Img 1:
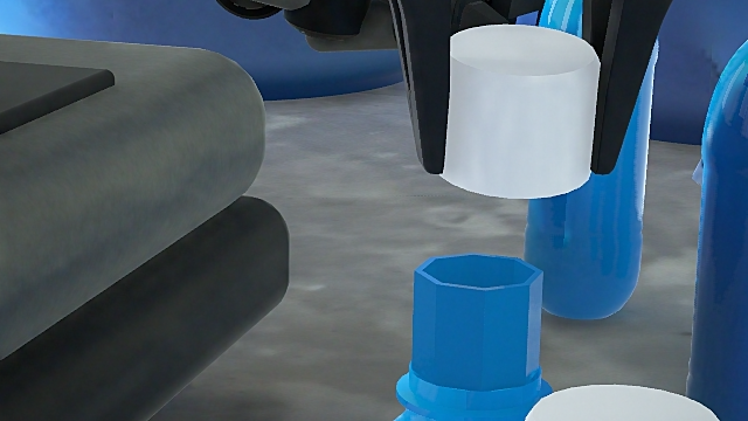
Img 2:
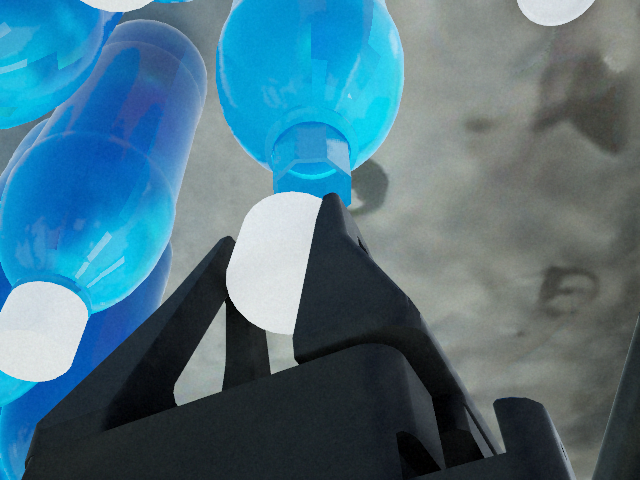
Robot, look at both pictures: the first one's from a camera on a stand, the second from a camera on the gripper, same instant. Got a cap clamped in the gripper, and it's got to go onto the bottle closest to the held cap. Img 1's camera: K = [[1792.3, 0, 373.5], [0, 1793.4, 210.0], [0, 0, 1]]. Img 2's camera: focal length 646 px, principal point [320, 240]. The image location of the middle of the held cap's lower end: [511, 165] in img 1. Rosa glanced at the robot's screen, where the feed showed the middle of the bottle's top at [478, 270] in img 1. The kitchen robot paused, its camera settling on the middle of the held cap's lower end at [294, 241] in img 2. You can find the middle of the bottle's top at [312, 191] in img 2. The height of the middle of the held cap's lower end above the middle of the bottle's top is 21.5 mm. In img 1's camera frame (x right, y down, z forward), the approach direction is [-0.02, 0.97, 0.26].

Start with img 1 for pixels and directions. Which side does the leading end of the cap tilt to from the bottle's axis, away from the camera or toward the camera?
Away
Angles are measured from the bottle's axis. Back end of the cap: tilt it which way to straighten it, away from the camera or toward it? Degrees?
Away from the camera, 9.9°
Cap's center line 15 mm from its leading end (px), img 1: [516, 93]
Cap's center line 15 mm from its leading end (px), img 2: [289, 269]
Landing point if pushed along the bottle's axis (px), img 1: [507, 271]
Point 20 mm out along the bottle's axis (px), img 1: [482, 172]
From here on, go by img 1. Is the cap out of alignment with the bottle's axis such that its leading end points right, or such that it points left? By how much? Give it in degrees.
1.5° left
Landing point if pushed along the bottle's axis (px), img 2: [295, 197]
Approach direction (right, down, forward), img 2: [-0.02, -0.62, 0.78]
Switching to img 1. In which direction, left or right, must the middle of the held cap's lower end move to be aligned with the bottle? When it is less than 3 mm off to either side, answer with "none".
Left
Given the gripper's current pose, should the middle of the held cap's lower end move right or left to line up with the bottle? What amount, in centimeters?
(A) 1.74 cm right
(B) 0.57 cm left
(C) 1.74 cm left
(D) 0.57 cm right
B
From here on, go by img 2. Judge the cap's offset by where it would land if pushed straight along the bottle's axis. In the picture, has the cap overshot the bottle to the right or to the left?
It has overshot to the left.
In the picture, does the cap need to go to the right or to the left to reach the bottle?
It needs to go to the right.
